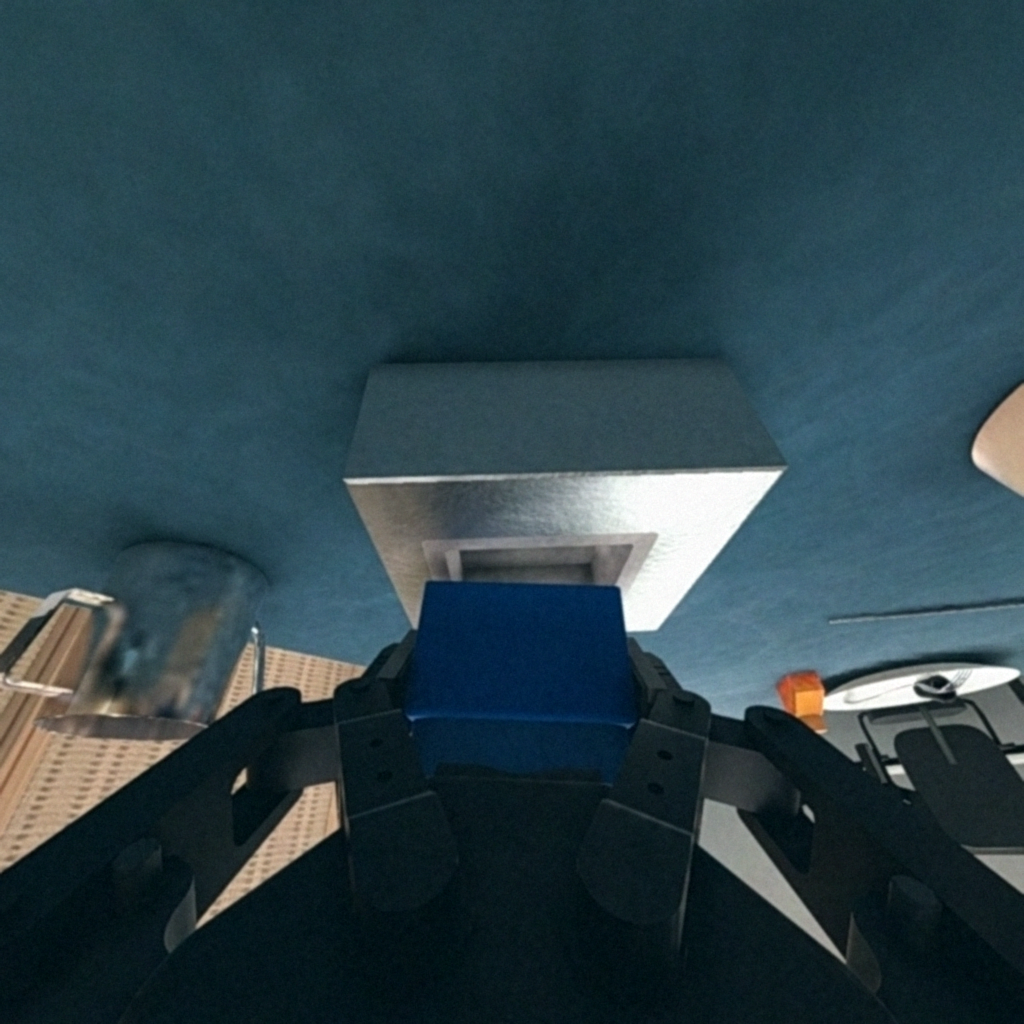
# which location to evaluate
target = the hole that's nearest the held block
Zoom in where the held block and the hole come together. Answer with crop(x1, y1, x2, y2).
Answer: crop(330, 450, 790, 910)
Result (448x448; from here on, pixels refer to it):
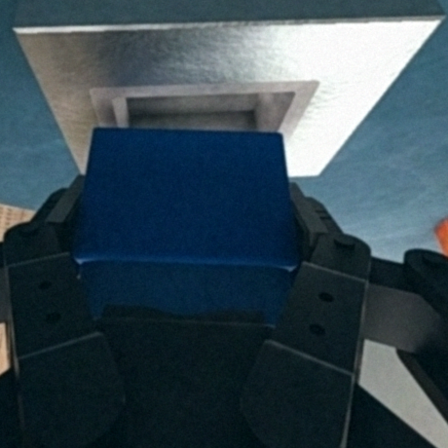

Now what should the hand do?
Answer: Tilt the held block's rear end 5° right, pivoting on its leading end. Shift the held block 6.3 mm right and 0.6 mm closer to the camera. Then guide it straight in.

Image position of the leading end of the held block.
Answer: [186, 165]

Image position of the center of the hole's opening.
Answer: [199, 136]

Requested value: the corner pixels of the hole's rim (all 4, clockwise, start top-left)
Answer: [111, 98], [297, 91], [263, 163], [127, 169]

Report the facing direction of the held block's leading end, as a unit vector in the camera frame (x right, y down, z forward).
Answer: [0.03, -0.81, 0.58]

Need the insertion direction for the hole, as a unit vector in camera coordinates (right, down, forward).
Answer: [-0.05, -0.80, 0.59]

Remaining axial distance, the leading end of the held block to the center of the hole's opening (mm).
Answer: 11.7 mm

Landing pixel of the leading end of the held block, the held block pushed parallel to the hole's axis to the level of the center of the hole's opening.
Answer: [184, 137]
